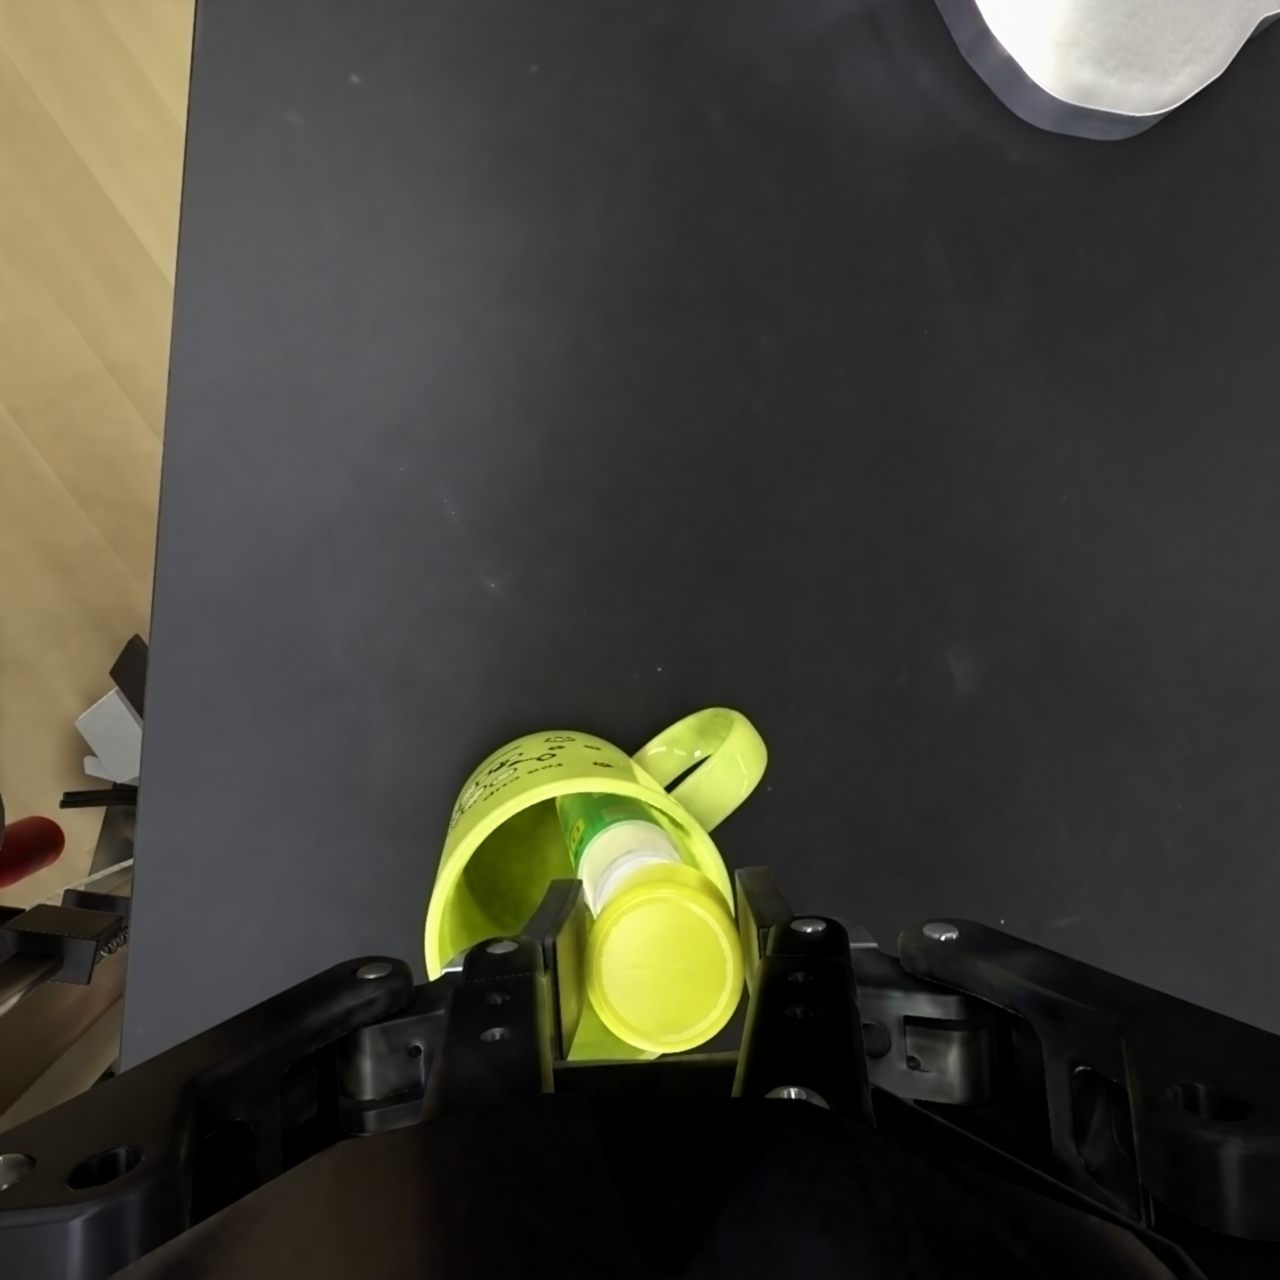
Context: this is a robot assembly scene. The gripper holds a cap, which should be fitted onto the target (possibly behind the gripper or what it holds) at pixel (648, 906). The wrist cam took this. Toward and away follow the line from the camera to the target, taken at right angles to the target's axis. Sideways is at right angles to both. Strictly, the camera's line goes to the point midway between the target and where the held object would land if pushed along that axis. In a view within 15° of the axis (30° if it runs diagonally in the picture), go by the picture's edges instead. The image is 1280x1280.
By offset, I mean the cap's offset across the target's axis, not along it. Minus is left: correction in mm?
-0.9 mm
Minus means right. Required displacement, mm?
0.9 mm
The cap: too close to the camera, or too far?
Too close
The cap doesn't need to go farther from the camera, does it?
Yes, it does.
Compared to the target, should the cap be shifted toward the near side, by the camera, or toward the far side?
Toward the far side, 1.6 mm.
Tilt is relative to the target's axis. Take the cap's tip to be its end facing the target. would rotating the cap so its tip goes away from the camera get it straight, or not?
no
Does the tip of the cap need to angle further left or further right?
Further left
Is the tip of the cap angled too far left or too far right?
Too far right
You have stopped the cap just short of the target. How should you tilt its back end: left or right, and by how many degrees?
Right, 7°
